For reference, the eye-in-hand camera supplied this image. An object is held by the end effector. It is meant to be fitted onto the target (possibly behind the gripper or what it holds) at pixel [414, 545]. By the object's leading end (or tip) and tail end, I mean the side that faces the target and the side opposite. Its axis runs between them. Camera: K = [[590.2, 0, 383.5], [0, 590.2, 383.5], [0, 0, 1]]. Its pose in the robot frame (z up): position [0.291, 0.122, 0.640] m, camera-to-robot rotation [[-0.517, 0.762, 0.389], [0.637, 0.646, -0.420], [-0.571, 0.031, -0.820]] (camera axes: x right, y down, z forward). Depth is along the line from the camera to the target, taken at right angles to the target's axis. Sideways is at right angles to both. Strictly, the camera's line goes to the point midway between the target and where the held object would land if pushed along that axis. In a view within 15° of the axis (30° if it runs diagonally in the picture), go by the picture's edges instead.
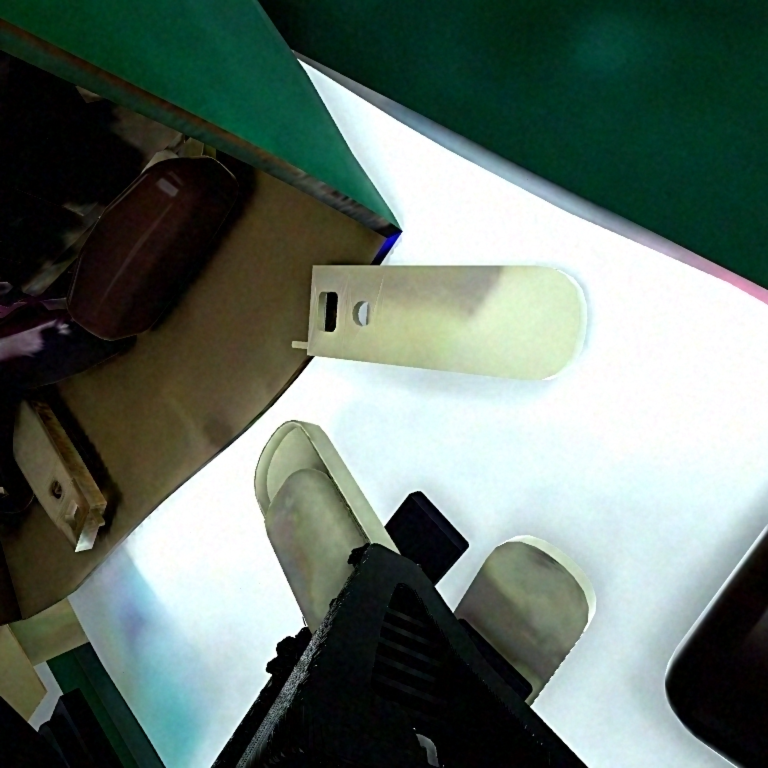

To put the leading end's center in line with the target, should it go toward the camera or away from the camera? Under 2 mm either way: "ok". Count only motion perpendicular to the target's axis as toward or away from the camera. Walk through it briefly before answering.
Leading end at [355, 571], target at [414, 545]
Gap along the axis ≈ 42.5 mm
Pushed straight on, it lands at [431, 535]
Its miss has a component of 19.2 px toward the camera
Scale that way ≈ 2.37 px/mm
Offset = 19.2 / 2.37 = 8.1 mm
Answer: away

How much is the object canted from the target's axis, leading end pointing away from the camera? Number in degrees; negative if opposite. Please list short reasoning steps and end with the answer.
Leading end at [355, 571]
10 mm back along its center line: [328, 573]
If it were straight, that would be at [333, 582]
The difference has a component of 1.7 px away from the camera
At about 2.71 px/mm, that's 1.7 / 2.71 = 0.6 mm
Its tail end leans asin(0.6 / 10) = 3° that way, so its leading end points toward the camera
Answer: -3

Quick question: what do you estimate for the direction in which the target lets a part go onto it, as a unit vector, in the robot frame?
[0.00, 0.00, -1.00]

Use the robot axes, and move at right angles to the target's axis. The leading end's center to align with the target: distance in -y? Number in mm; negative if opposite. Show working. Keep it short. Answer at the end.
Move down in the image ≈ 0.5 mm, along [0.35, 0.94, 0.00]
Move away from the camera ≈ 8.1 mm, along [0.94, -0.35, 0.00]
y: 0.5 × 0.94 + 8.1 × -0.35 = -2.4 mm
Answer: 2.4

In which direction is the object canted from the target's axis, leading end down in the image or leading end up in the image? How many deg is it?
down, 15°

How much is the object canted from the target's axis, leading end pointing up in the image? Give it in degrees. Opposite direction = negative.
-15

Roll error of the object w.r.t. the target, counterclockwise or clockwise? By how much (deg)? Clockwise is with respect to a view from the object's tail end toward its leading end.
counterclockwise, 1°

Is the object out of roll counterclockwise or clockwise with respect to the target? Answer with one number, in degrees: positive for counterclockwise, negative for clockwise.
1

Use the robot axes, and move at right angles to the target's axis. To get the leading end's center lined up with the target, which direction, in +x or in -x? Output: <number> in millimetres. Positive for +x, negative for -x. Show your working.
Move down in the image ≈ 0.5 mm, along [0.35, 0.94, 0.00]
Move away from the camera ≈ 8.1 mm, along [0.94, -0.35, 0.00]
x: 0.5 × 0.35 + 8.1 × 0.94 = 7.8 mm
Answer: 7.8

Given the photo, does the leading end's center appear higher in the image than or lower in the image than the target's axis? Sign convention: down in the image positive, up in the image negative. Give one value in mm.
-0.5
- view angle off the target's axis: 36°
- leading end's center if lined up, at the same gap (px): [337, 582]
